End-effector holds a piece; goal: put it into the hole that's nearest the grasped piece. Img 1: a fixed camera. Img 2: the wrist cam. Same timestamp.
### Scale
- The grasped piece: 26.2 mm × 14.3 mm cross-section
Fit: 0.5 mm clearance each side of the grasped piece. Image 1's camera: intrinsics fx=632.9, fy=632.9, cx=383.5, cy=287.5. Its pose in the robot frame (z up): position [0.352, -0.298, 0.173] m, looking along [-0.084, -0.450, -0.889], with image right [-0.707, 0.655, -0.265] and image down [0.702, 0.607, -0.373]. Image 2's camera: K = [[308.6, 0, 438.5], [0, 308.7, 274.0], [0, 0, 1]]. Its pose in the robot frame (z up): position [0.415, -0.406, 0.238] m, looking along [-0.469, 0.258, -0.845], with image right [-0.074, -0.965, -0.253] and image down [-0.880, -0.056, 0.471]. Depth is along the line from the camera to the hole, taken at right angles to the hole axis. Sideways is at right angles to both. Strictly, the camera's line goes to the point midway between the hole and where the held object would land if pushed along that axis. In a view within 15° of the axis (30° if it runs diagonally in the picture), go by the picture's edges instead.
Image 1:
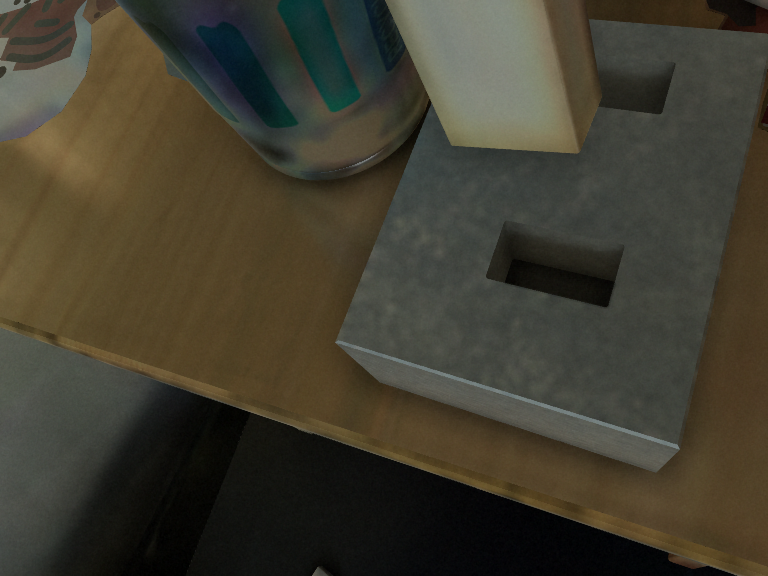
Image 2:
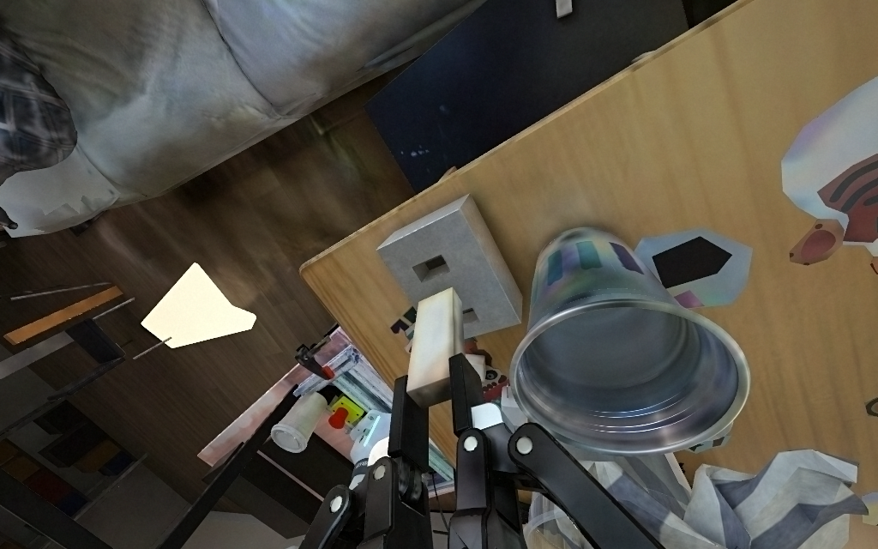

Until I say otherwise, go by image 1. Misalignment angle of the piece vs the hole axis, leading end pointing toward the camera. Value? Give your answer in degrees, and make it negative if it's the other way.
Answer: +10
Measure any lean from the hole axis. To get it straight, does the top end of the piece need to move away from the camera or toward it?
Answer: Toward
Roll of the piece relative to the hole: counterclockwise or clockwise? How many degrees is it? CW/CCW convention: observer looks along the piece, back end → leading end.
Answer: Clockwise, 2°
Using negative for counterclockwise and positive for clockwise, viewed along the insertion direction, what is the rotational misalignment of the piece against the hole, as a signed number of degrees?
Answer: +2°
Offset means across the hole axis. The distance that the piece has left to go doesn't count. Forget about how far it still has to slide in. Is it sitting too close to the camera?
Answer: No
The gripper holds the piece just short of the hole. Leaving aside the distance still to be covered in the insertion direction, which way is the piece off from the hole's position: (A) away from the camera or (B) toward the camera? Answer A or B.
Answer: A
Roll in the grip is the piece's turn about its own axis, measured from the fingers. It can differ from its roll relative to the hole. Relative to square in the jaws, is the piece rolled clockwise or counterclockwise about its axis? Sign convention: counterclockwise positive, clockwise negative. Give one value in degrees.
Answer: -1
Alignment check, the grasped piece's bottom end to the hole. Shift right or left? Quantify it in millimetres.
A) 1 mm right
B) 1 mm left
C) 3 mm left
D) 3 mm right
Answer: D
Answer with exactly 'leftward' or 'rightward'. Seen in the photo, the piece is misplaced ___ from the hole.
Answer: leftward
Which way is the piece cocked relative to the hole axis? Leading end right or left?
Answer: Right
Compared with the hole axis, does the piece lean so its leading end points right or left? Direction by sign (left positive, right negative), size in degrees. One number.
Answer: -8
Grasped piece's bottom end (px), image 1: (524, 122)
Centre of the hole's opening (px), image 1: (553, 261)
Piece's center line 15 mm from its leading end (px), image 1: (504, 61)
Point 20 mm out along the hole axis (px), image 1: (551, 219)
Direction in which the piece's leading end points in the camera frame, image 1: [0.39, 0.51, 0.76]
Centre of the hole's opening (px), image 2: (431, 269)
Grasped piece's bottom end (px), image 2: (440, 302)
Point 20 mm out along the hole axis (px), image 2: (423, 282)
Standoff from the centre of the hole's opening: 30 mm
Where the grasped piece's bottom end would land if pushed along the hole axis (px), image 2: (450, 280)
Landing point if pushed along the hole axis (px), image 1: (532, 199)
